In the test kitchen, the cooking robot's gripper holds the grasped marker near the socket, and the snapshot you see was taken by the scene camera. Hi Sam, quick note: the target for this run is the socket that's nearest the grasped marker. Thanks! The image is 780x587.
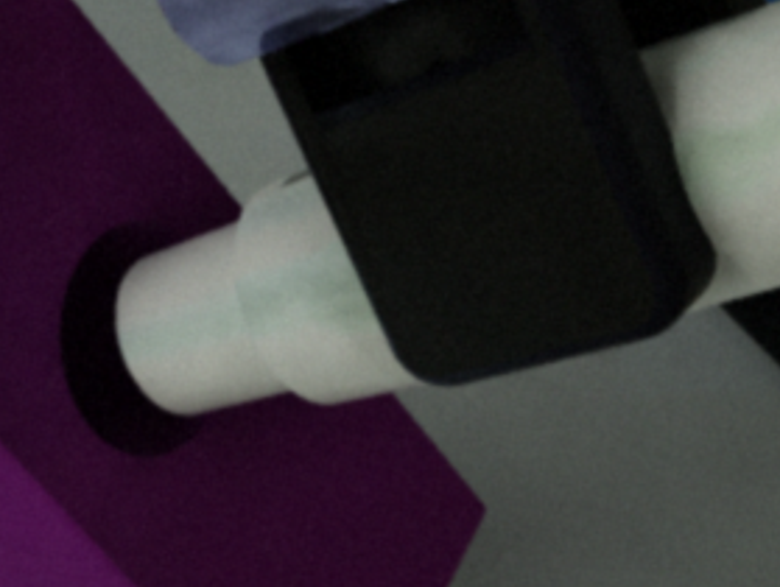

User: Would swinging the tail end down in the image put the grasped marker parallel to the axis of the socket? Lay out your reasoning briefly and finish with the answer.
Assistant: Leading end at [164, 337]
50 mm back along its center line: [738, 158]
If it were straight, that would be at [715, 309]
The difference has a component of 151.5 px up in the image
At about 15.16 px/mm, that's 151.5 / 15.16 = 10.0 mm
Its tail end leans asin(10.0 / 50) = 12° that way, so its leading end points down in the image
Answer: Yes

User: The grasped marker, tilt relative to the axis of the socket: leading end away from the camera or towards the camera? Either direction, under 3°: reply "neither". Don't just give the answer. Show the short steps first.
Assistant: If it were straight, the grasped marker would be seen about 46° from end-on
It's seen about 53° from end-on
Its tail end leans 53 - 46 = 7° away from the camera, so its leading end points towards the camera
Answer: Towards

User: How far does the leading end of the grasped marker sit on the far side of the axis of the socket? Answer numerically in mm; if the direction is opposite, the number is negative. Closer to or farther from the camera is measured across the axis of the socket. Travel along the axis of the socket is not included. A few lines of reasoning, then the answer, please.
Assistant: Leading end at [164, 337], socket at [146, 338]
Gap along the axis ≈ 2.3 mm
Pushed straight in, it lands at [143, 338]
Its miss has a component of 2.8 px towards the camera
Scale that way ≈ 8.8 px/mm
Offset = 2.8 / 8.8 = 0.3 mm
Answer: -0.3

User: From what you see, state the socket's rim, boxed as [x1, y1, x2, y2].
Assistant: [59, 220, 228, 457]

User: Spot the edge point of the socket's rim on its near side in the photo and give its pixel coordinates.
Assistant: [59, 343]

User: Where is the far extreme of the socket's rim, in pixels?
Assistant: [228, 334]

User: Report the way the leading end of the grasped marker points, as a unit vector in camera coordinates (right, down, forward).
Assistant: [-0.67, 0.22, 0.71]
